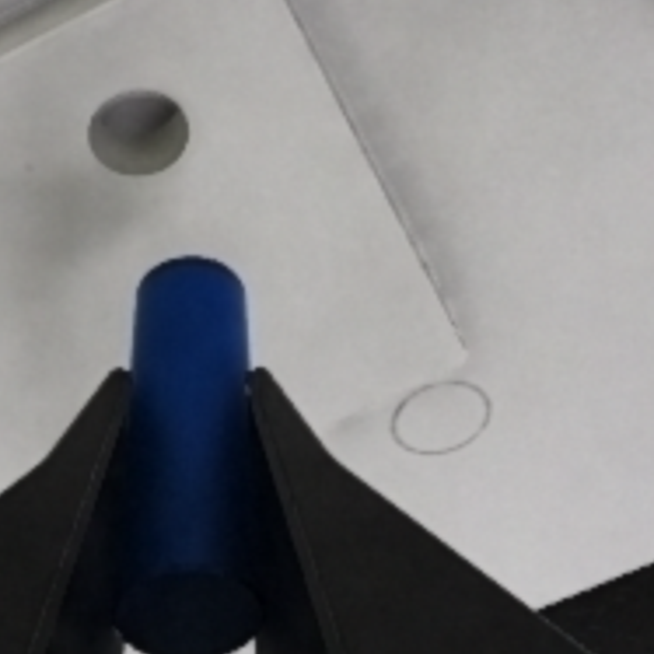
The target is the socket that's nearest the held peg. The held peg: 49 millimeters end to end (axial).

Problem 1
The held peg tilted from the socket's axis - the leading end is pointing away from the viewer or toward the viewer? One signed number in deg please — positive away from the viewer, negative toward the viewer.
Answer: +1
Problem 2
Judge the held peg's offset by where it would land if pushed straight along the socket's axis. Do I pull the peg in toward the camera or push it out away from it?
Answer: Pull it in toward the camera, 9.1 mm.
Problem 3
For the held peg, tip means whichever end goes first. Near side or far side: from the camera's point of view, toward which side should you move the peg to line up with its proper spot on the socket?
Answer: Near side
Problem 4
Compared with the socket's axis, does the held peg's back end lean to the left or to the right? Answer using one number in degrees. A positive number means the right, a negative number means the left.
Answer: -5
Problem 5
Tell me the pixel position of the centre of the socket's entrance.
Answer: (139, 134)
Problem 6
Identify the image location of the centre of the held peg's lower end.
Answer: (191, 297)
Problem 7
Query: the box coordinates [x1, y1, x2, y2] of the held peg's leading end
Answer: [135, 254, 246, 339]
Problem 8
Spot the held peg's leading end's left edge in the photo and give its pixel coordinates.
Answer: (135, 301)
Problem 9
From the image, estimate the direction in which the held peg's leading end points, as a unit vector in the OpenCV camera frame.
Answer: [-0.03, -0.48, 0.88]
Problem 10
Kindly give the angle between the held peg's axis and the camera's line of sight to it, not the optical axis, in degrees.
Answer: 41
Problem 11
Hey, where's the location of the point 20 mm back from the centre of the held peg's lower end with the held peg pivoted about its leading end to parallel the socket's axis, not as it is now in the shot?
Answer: (205, 401)
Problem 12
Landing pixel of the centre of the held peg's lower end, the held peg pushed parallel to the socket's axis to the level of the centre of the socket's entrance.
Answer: (173, 175)
